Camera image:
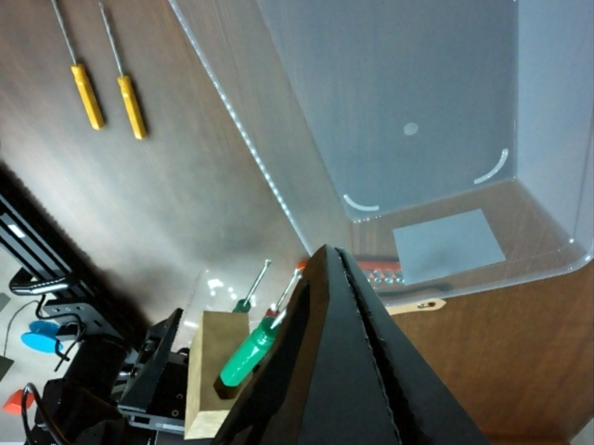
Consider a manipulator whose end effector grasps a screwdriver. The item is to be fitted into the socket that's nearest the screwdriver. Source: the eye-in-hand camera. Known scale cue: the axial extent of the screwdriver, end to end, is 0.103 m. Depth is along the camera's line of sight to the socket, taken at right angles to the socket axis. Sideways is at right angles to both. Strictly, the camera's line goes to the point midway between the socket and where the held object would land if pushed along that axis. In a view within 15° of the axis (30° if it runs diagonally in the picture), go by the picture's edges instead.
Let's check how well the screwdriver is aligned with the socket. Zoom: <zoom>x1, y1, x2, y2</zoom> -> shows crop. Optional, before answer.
<zoom>160, 330, 260, 430</zoom>
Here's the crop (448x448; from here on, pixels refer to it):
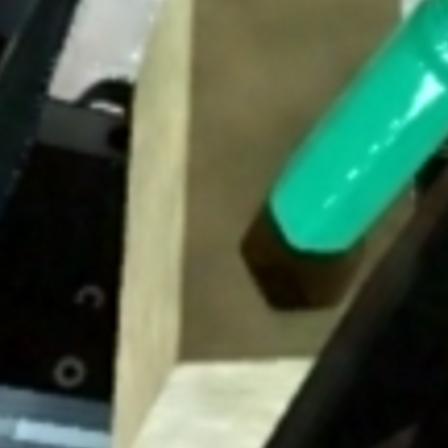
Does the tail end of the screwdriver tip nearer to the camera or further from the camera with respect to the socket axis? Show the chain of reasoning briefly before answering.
If it were straight, the screwdriver would be seen about 25° from end-on
It's seen about 29° from end-on
Its tail end leans 29 - 25 = 4° further from the camera, so its leading end points nearer to the camera
Answer: Further
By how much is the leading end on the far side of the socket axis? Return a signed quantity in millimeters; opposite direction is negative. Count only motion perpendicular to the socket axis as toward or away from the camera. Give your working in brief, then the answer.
Leading end at (313, 209), socket at (304, 246)
Gap along the axis ≈ 14.4 mm
Pushed straight in, it lands at (285, 257)
Its miss has a component of 19.2 px nearer to the camera
Scale that way ≈ 8.49 px/mm
Offset = 19.2 / 8.49 = 2.3 mm
Answer: -2.3
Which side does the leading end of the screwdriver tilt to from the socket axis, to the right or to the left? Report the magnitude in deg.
Left, 5°
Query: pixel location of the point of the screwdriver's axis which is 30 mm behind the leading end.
(414, 90)
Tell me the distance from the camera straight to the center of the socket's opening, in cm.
21.2 cm
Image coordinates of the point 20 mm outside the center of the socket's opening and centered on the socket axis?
(345, 179)
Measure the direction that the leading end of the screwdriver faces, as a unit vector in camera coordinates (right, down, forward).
[-0.46, 0.67, 0.58]
